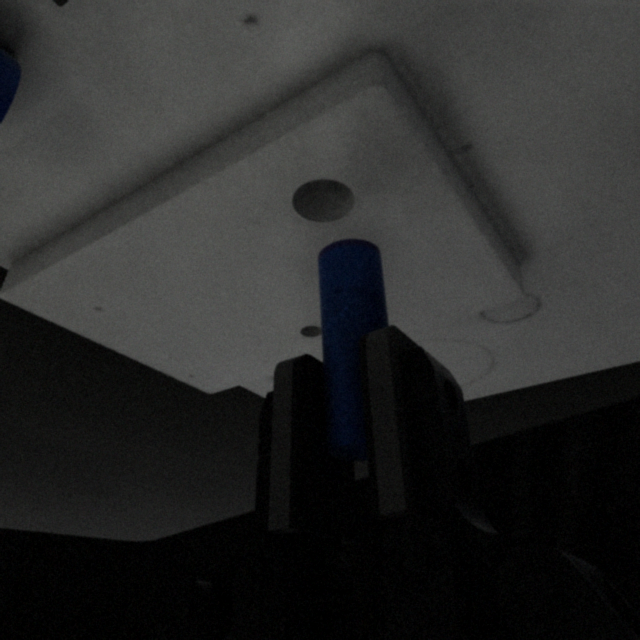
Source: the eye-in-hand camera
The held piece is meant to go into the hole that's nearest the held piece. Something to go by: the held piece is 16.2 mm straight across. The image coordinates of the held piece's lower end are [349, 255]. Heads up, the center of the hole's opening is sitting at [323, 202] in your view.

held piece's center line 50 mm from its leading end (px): [364, 445]
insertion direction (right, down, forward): [-0.01, -0.87, 0.50]
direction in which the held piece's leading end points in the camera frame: [-0.04, -0.87, 0.49]
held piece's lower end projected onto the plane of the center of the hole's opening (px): [346, 200]

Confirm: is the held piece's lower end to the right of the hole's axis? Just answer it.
yes

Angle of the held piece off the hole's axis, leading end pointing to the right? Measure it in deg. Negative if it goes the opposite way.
-1.8

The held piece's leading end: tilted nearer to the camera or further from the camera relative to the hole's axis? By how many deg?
nearer, 0.5 deg
